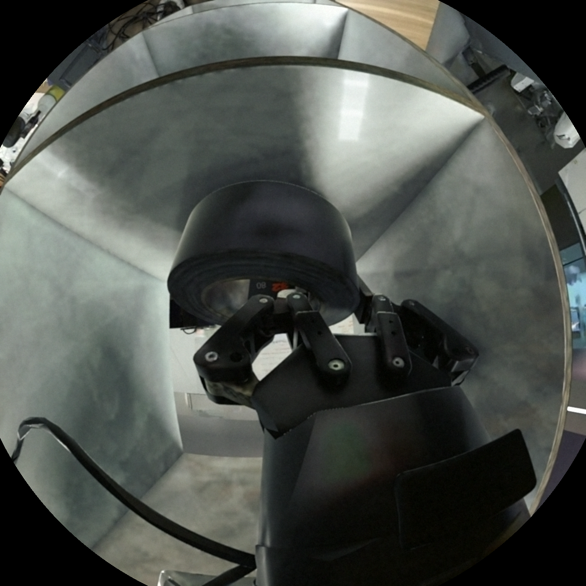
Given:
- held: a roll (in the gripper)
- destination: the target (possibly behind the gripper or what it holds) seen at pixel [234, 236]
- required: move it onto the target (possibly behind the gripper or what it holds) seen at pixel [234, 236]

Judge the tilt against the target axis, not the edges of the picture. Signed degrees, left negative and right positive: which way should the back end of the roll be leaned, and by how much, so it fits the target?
+7.9°

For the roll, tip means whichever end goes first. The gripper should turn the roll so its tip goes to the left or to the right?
So the tip goes to the left.

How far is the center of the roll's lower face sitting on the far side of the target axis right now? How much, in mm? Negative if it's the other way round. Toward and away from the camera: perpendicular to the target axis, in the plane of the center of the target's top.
-24.5

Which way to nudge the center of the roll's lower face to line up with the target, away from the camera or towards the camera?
away

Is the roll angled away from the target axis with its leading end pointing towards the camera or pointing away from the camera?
away

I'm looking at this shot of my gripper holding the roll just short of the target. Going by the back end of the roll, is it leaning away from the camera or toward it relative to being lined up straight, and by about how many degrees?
Toward the camera, 14.3°
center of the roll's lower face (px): [267, 248]
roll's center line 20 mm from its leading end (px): [265, 270]
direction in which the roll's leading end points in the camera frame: [0.02, -0.90, 0.44]
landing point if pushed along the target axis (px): [266, 222]
